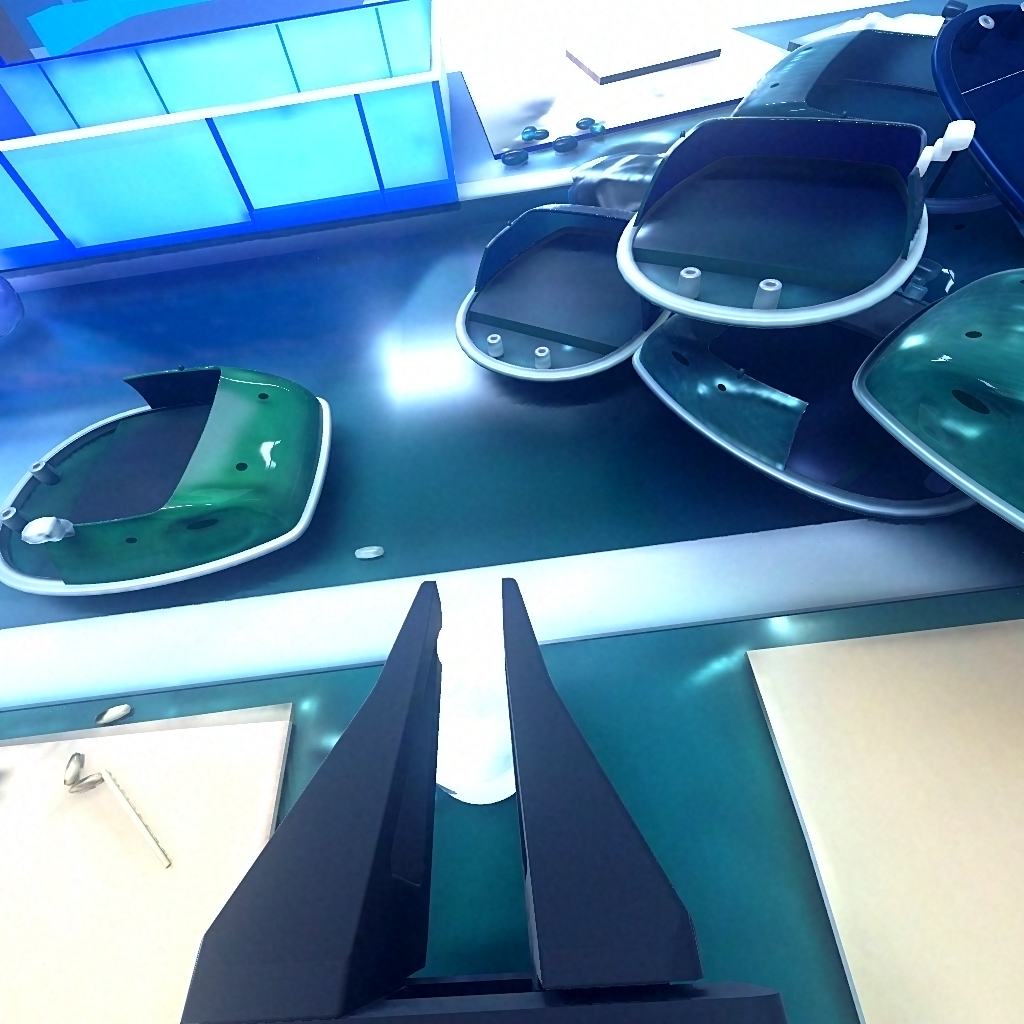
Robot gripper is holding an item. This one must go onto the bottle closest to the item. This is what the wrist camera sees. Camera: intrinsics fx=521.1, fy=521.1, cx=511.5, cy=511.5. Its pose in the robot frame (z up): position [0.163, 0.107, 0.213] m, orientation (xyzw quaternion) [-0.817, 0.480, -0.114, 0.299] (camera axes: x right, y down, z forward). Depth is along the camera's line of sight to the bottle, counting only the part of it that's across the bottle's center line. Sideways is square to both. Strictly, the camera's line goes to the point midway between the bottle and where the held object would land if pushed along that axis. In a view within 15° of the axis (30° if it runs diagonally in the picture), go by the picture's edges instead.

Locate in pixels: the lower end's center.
[475, 652]

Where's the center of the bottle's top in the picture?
[452, 678]

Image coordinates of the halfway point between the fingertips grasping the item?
[470, 591]

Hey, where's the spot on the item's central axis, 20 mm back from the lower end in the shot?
[468, 642]

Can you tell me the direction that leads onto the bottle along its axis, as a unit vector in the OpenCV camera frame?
[0.10, 0.60, 0.80]

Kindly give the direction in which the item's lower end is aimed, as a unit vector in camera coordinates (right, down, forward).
[0.01, 0.37, 0.93]

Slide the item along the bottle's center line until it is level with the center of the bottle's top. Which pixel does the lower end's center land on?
[481, 668]

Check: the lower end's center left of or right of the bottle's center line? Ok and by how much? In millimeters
8 mm right

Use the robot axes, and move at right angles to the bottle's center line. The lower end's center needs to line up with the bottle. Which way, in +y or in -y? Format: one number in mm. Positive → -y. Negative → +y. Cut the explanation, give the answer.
-5

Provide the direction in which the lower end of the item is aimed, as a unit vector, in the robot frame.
[0.18, 0.22, -0.96]

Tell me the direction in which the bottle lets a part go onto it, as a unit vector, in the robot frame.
[0.00, 0.00, -1.00]

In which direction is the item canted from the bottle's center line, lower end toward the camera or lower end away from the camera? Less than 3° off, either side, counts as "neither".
Away

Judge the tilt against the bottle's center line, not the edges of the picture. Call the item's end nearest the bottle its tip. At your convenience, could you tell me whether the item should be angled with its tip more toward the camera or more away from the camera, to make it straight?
Toward

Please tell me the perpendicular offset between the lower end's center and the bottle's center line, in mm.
9
